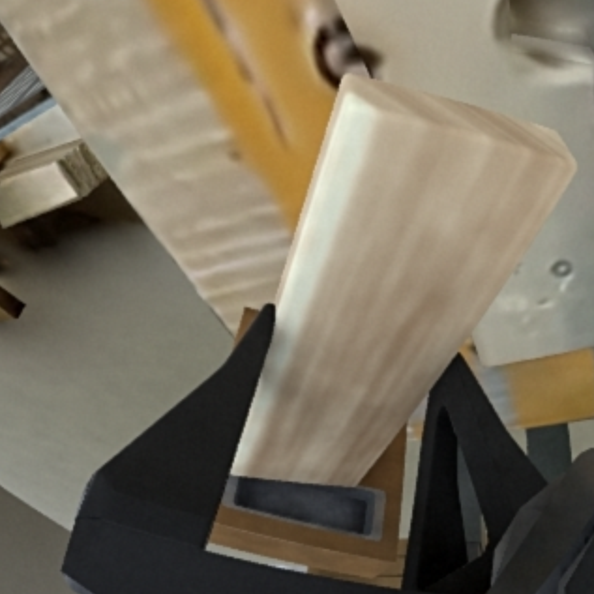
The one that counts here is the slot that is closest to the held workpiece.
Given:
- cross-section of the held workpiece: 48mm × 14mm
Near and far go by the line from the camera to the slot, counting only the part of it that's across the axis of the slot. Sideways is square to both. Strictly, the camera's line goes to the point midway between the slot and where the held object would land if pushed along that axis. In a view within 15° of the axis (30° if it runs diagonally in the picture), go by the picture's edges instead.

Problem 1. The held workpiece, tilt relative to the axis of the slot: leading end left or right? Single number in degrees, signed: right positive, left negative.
+1.1
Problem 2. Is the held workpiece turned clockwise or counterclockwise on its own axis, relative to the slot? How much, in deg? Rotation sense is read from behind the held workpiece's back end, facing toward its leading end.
counterclockwise, 8.7°
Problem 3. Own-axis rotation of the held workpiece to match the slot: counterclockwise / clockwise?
clockwise
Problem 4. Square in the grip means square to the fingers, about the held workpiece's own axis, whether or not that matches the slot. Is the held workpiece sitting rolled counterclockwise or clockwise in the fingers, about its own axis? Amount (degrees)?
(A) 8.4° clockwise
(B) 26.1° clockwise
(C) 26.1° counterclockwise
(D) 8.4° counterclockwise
D
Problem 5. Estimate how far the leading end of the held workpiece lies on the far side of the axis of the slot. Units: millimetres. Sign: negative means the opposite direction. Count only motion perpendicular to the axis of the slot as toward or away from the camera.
+8
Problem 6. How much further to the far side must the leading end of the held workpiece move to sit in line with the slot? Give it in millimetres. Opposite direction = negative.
-8
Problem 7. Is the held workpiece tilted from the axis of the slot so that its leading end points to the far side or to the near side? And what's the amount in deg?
near side, 1.5°
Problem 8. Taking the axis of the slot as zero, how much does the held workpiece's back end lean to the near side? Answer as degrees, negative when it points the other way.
-1.5
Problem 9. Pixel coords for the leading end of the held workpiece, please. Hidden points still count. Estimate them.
[293, 466]
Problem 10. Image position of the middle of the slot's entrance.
[307, 499]
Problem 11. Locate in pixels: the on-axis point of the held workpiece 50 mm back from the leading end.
[330, 397]
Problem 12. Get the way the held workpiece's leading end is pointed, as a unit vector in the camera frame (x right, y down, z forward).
[-0.21, 0.68, 0.71]
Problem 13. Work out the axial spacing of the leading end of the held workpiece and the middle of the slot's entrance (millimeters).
1 mm
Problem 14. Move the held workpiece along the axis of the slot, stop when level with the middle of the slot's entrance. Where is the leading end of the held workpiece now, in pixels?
[292, 467]
